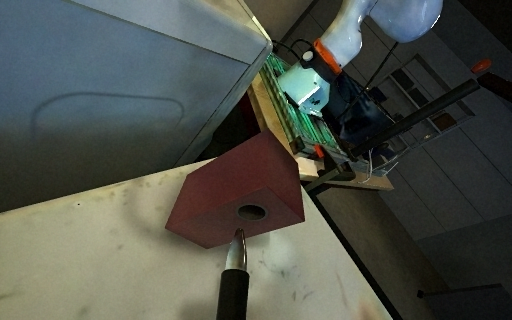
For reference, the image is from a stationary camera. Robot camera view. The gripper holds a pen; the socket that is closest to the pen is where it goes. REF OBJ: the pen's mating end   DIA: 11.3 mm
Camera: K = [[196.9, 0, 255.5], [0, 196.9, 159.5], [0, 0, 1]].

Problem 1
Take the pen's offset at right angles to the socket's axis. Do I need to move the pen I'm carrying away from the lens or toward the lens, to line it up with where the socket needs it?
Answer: I need to move it toward the lens.
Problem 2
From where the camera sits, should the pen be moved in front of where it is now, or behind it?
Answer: in front
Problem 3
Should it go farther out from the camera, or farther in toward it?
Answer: Farther in toward the camera, 1.7 mm.
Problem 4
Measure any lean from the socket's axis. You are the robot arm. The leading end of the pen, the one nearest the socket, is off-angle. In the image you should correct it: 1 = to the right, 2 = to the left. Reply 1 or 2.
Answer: 1
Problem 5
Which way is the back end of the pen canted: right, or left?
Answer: It's canted right.
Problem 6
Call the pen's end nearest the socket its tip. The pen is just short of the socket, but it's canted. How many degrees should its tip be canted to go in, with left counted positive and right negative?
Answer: -2°
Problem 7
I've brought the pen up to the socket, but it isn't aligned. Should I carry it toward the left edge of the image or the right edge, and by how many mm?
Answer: The right edge, 4.7 mm
